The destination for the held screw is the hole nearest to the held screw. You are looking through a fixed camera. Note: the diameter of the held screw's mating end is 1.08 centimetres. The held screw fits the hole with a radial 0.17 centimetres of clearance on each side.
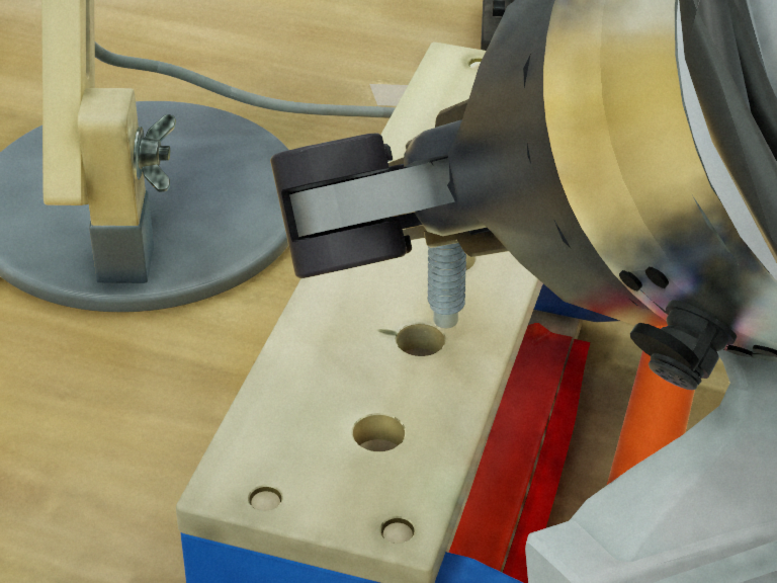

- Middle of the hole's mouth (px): (420,339)
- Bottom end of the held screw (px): (445,321)
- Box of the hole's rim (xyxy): [396, 323, 444, 355]
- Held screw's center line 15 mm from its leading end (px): (446,281)
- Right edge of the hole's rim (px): (444,340)
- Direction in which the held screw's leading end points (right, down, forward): [0.01, 0.77, 0.64]
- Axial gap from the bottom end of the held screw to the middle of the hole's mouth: 6.1 mm
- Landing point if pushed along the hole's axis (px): (445,336)
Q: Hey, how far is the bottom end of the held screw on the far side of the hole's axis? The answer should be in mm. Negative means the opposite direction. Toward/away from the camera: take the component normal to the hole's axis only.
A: 1.5
